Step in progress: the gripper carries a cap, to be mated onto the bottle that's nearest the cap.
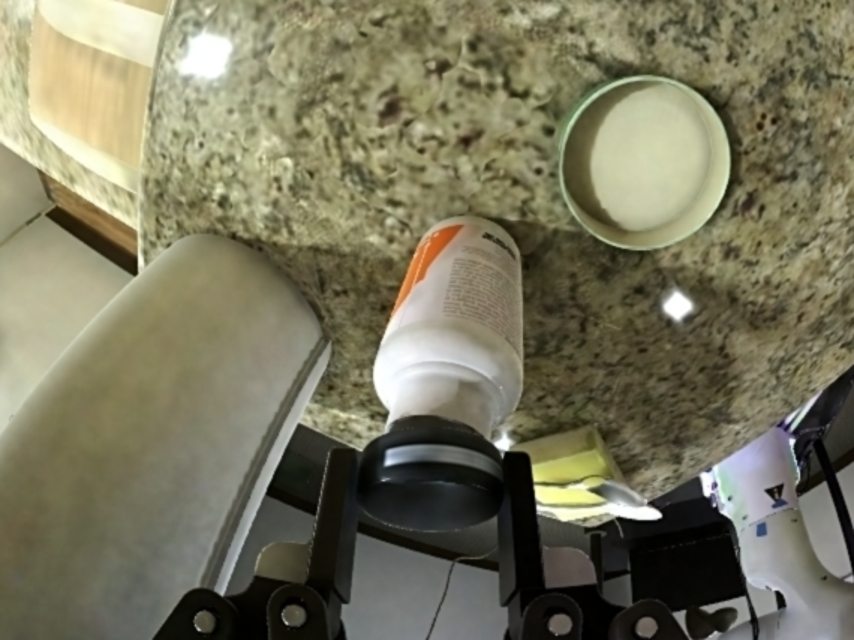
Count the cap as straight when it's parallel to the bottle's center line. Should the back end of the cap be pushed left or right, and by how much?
Left, 8°

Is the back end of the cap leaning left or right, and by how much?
Right, 8°

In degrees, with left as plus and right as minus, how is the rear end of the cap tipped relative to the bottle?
-8°
